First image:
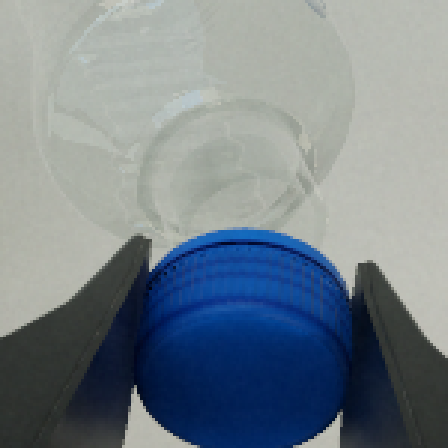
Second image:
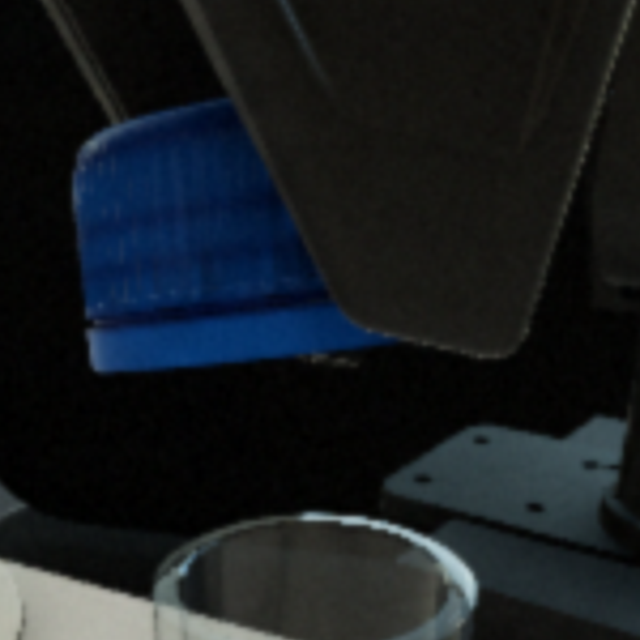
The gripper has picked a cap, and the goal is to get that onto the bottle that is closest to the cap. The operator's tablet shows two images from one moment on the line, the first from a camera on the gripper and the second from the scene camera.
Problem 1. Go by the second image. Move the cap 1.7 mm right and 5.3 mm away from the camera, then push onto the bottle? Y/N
No. That move goes the wrong way. Tilt the cap's tail end 5° right and 16° towards the camera, pivoting on its leading end. Move the cap 1.7 mm right and 5.3 mm towards the camera. Then guide it straight on.
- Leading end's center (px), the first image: (246, 310)
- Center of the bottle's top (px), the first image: (251, 235)
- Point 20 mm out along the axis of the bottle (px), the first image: (285, 314)
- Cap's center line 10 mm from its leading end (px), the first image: (243, 356)
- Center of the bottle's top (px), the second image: (311, 580)
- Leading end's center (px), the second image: (293, 347)
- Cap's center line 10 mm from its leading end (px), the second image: (282, 213)
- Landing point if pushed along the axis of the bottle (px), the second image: (292, 550)
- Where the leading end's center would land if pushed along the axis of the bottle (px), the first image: (218, 238)
